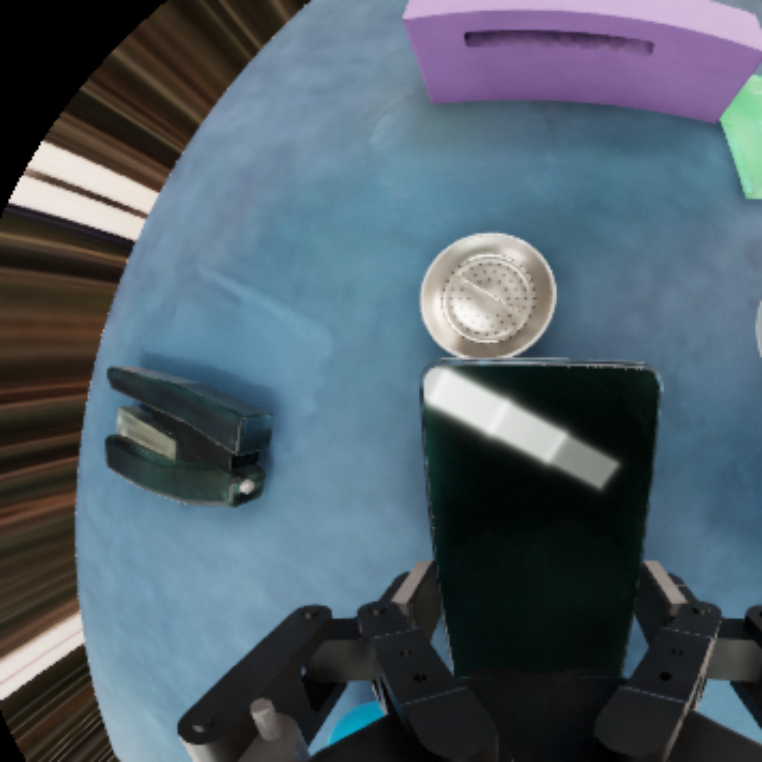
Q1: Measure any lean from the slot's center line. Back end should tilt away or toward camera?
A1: toward
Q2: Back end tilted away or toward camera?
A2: away
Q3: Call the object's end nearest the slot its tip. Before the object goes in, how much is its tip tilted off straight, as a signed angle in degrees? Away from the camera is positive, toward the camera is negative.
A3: -10°
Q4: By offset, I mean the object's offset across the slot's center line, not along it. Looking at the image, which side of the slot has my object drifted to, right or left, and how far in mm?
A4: Left, 3.8 mm
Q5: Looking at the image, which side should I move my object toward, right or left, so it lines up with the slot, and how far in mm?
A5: Right, 3.8 mm
